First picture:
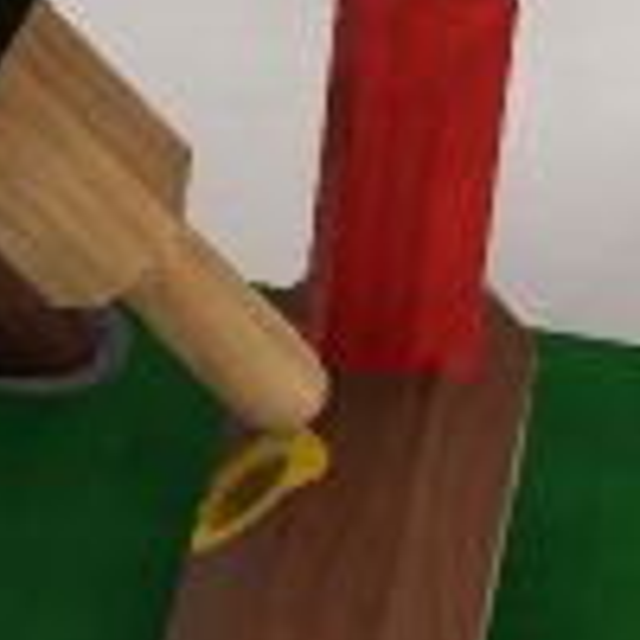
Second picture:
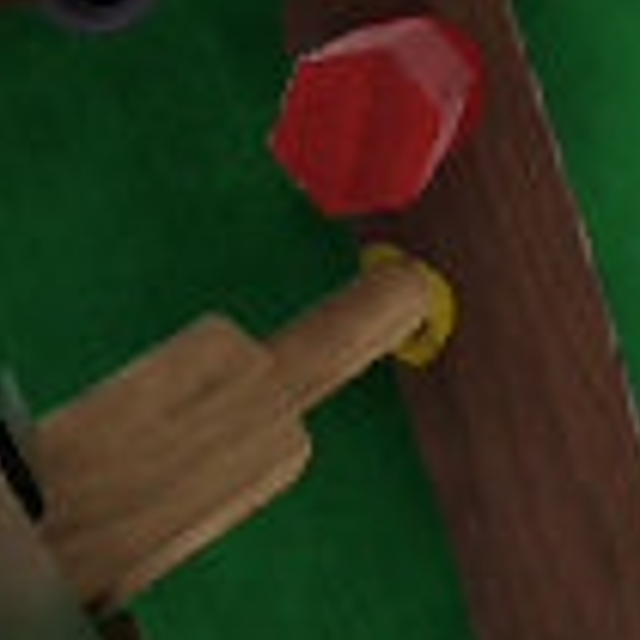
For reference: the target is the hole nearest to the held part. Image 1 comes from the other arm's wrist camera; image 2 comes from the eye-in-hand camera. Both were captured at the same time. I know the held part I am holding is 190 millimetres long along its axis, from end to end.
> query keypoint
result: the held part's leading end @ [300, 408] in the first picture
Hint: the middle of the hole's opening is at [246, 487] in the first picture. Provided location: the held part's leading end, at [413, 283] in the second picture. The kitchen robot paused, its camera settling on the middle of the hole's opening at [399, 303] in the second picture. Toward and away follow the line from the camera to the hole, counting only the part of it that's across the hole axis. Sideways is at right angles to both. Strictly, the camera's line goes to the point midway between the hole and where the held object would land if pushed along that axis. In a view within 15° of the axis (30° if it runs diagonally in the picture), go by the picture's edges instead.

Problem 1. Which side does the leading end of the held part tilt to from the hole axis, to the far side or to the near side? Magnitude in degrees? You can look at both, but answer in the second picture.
1 degree to the far side
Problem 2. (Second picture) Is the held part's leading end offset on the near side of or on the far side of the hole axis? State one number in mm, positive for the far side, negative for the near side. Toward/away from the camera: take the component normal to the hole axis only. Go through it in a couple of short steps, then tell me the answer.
The second picture: leading end at [413, 283], hole at [399, 303]
The first picture: leading end at [300, 408], hole at [246, 487]
Let g be the gap along the axis, d the offset away from the second picture's camera, and s the offset downward in the second picture
s ≈ -1.3 mm
In the second picture it looks -2.2 mm out along the axis: 0.85 g + 0.53 d = -2.2
In the first picture it looks 7.5 mm across the axis (right is positive): -0.96 d - 0.27 s = 7.5
Solving: g = 2.1 mm, d = -7.4 mm
Answer: -7.4
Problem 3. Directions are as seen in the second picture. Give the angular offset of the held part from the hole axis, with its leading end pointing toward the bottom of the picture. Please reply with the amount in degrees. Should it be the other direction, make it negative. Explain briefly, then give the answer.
Leading end at [413, 283]
30 mm back along its center line: [190, 438]
If it were straight, that would be at [166, 398]
The difference has a component of 46.1 px toward the bottom of the picture
At about 10.65 px/mm, that's 46.1 / 10.65 = 4.3 mm
Its rear end leans asin(4.3 / 30) = 8° that way, so its leading end points toward the top of the picture
Answer: -8
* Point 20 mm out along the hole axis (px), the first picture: [82, 316]
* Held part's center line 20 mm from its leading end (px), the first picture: [142, 247]
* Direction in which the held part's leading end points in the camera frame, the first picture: [0.68, 0.60, 0.42]
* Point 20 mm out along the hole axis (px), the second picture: [247, 376]
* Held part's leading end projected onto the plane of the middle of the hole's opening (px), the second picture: [428, 275]
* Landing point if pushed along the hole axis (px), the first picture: [316, 425]
